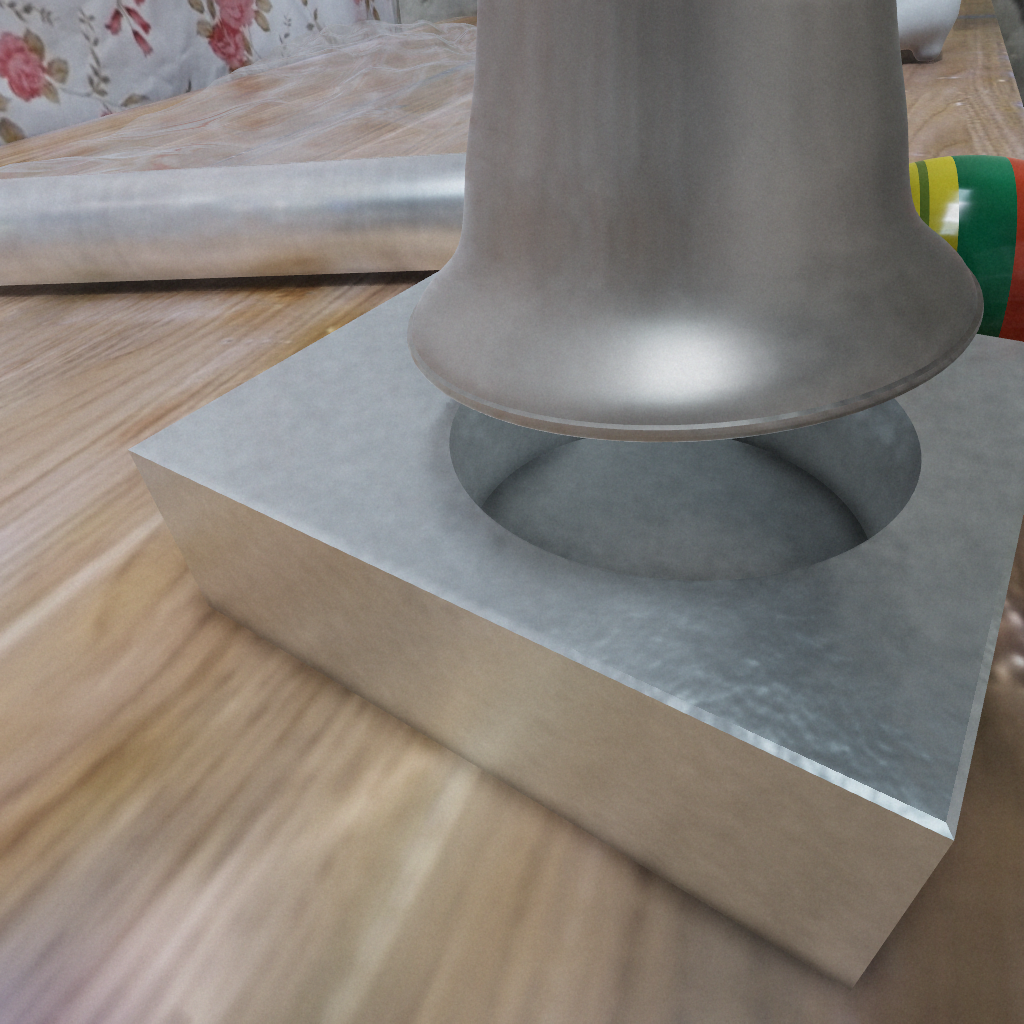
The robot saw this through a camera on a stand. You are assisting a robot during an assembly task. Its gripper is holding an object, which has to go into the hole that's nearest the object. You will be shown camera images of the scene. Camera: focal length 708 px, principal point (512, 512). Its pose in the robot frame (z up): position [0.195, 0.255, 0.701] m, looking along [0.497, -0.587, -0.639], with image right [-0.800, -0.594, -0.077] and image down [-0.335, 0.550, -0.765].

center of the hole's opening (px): (671, 420)
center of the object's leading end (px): (671, 301)
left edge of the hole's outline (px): (457, 410)
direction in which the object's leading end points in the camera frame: [0.14, 0.78, 0.61]
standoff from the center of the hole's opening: 24.2 mm
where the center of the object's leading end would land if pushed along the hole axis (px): (661, 441)
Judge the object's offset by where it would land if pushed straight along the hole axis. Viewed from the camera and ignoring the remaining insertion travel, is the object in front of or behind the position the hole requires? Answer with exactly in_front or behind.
in_front
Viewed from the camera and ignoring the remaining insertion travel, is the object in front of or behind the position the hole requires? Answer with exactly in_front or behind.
in_front
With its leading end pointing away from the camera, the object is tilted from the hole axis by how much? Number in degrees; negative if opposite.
-1
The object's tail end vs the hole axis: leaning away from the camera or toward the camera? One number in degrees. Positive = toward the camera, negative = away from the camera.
-1
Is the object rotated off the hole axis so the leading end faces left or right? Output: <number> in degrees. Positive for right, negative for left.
4
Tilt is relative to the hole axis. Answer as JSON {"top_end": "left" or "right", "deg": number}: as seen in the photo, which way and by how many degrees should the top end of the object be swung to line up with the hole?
{"top_end": "right", "deg": 4}
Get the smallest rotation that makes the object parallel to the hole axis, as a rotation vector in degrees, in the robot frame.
[1, -4, 0]
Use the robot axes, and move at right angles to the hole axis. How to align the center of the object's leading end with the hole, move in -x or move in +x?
+x
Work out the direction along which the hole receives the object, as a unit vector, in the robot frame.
[0.00, 0.00, -1.00]
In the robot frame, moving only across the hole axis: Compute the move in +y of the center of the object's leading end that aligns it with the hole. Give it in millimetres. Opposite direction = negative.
-6.4
